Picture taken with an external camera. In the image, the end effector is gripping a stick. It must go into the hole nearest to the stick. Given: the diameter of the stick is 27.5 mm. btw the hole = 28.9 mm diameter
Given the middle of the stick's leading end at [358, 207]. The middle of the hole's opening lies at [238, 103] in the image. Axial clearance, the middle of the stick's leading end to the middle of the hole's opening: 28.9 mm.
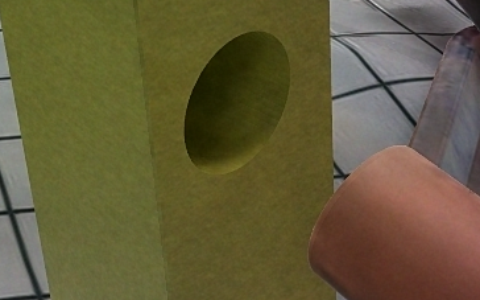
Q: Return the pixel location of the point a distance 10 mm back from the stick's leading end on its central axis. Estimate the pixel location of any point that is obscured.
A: [403, 241]
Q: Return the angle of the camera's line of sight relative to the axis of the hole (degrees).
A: 54
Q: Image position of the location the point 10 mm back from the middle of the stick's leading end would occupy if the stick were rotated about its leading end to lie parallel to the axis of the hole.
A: [405, 231]
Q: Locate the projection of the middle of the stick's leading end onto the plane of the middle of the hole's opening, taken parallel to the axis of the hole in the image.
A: [237, 144]
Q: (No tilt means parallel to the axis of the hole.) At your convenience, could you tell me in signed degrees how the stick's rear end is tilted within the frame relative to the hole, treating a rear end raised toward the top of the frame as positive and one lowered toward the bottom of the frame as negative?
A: -10°
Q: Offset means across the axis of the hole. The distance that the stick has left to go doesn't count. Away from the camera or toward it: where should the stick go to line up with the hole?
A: Toward it
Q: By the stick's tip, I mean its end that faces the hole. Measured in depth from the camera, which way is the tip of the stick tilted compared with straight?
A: Toward the camera
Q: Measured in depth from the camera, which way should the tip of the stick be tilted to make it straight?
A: Away from the camera
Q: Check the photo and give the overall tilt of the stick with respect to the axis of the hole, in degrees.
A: 13
